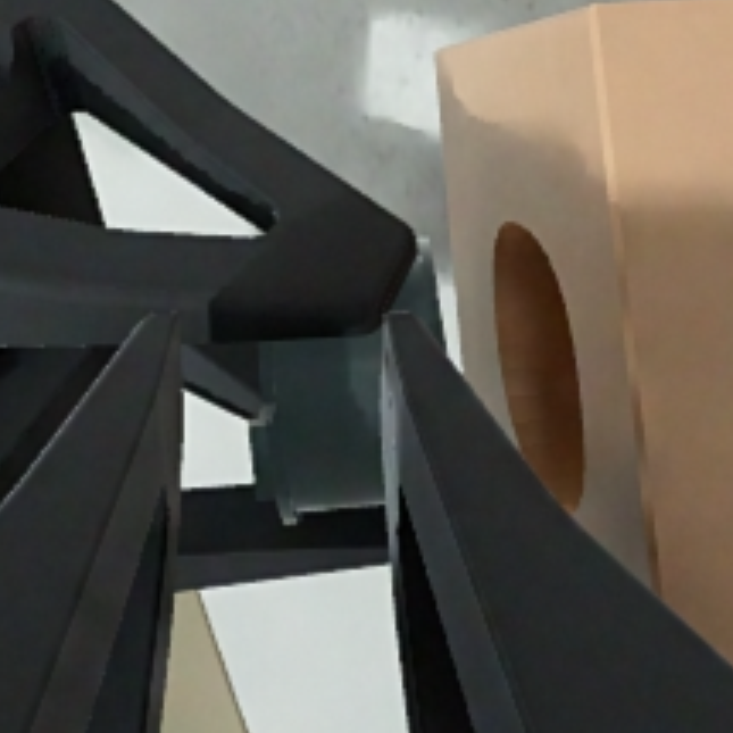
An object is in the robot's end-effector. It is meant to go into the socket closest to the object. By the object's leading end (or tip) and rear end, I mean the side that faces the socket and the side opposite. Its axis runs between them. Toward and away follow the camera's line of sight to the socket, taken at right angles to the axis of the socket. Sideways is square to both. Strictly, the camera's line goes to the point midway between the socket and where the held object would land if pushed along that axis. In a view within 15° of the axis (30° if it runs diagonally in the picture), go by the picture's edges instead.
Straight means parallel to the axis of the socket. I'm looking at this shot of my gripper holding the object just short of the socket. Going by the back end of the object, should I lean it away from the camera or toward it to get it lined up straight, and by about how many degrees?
Toward the camera, 8.6°

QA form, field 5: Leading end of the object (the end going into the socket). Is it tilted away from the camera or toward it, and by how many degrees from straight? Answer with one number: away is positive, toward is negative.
-8.6°

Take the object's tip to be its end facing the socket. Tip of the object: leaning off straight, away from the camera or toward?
Toward

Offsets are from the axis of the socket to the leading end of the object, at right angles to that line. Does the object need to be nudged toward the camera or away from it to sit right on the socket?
Toward it

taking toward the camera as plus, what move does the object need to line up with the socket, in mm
+8.1 mm

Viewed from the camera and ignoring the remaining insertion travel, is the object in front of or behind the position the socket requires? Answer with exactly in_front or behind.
behind
